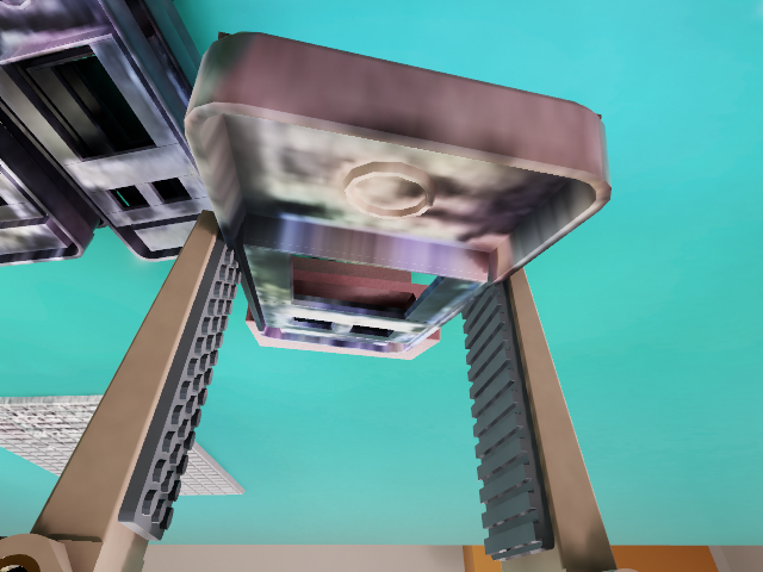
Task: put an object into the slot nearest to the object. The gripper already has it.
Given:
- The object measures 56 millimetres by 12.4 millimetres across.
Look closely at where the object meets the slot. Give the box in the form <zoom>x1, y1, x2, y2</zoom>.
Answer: <zoom>80, 20, 500, 440</zoom>
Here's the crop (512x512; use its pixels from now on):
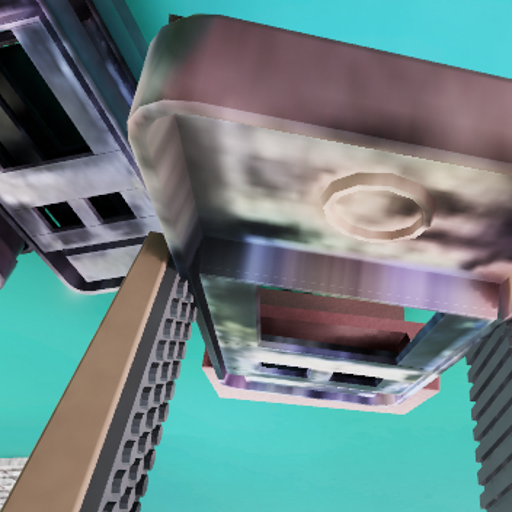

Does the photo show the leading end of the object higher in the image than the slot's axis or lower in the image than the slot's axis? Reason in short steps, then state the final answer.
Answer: Leading end at (311, 380), slot at (327, 342)
Gap along the axis ≈ 2.4 mm
Pushed straight in, it lands at (311, 381)
Its miss has a component of 40.0 px toward the bottom of the picture
Scale that way ≈ 2.91 px/mm
Offset = 40.0 / 2.91 = 13.7 mm
=> Lower

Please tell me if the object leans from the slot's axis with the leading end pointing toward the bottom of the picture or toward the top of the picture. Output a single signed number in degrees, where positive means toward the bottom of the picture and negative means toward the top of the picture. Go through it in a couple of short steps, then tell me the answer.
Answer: Leading end at (311, 380)
50 mm back along its center line: (329, 335)
If it were straight, that would be at (323, 337)
The difference has a component of 2.7 px toward the top of the picture
At about 4.04 px/mm, that's 2.7 / 4.04 = 0.7 mm
Its rear end leans asin(0.7 / 50) = 1° that way, so its leading end points toward the bottom of the picture
=> 1

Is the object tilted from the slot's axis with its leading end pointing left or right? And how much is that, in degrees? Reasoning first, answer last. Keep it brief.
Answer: Leading end at (311, 380)
50 mm back along its center line: (329, 335)
If it were straight, that would be at (323, 337)
The difference has a component of 5.7 px right
At about 4.21 px/mm, that's 5.7 / 4.21 = 1.4 mm
Its rear end leans asin(1.4 / 50) = 2° that way, so its leading end points left
=> 2° left
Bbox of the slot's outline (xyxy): [239, 314, 410, 370]
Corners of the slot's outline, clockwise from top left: (245, 314), (410, 333), (408, 370), (239, 352)
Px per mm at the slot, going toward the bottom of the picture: 2.8
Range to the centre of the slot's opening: 18.1 cm
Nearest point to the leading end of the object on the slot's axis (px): (328, 340)
